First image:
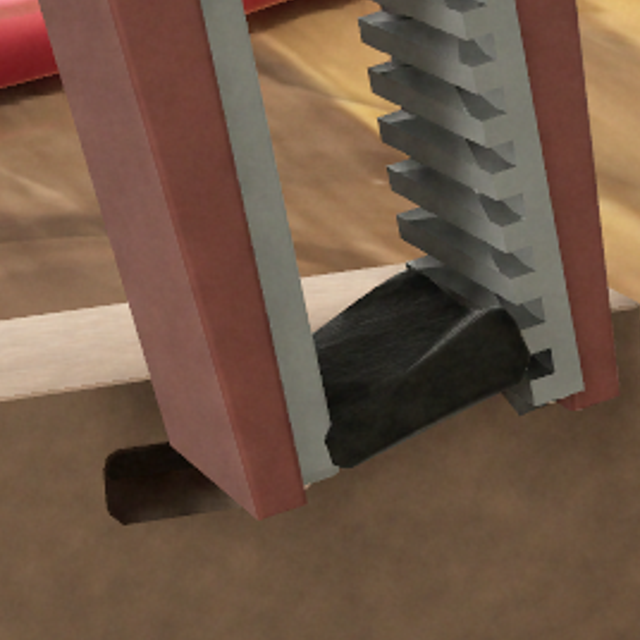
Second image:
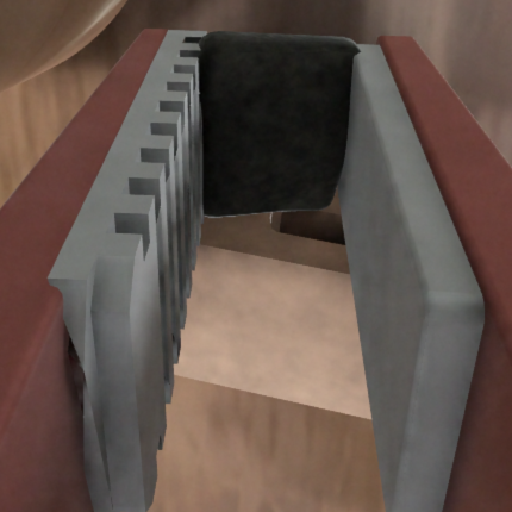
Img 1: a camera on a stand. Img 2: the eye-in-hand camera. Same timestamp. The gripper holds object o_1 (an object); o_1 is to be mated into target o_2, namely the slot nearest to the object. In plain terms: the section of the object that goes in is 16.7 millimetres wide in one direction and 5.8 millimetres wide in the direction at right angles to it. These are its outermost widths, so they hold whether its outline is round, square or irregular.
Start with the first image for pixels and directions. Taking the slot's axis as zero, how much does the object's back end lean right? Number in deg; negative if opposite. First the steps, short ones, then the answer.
Leading end at (335, 340)
20 mm back along its center line: (419, 395)
If it were straight, that would be at (424, 400)
The difference has a component of 4.5 px left
At about 13.3 px/mm, that's 4.5 / 13.3 = 0.3 mm
Its back end leans asin(0.3 / 20) = 1° that way, so its leading end points right
Final answer: -1
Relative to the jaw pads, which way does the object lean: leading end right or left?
Right
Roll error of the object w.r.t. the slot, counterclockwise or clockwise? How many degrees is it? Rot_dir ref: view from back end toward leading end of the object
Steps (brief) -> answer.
Across its leading end, its midline runs from (247, 387) to (424, 294)
Matched to the slot, that would run from (238, 354) to (432, 327)
So it's rolled about 20° counterclockwise
Final answer: Counterclockwise, 20°
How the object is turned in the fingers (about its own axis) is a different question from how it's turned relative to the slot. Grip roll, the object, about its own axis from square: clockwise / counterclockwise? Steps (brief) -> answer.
Across its leading end, its midline runs from (247, 387) to (424, 294)
Square in the fingers, that would run from (241, 370) to (429, 311)
So it's rolled about 11° counterclockwise
Final answer: Counterclockwise
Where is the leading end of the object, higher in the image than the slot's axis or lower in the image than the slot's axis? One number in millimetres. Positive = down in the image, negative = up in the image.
-13.3
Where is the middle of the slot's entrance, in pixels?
(207, 474)
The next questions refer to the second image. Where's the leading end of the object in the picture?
(264, 207)
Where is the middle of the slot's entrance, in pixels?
(331, 227)
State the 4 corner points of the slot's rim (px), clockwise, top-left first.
(274, 202), (395, 225), (394, 255), (266, 230)
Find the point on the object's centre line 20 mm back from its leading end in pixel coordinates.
(285, 51)
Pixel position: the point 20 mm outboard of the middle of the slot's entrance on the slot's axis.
(355, 100)
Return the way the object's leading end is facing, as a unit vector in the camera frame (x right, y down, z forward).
[-0.09, 0.85, 0.53]
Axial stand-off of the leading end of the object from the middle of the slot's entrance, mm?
10.8 mm
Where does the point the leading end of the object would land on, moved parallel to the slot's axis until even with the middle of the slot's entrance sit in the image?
(256, 277)
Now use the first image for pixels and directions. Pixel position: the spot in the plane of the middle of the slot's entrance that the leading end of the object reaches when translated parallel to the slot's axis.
(293, 312)
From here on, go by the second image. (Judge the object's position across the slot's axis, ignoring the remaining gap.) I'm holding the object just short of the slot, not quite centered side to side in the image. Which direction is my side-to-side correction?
Rightward.
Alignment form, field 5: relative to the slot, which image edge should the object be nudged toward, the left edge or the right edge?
Right edge
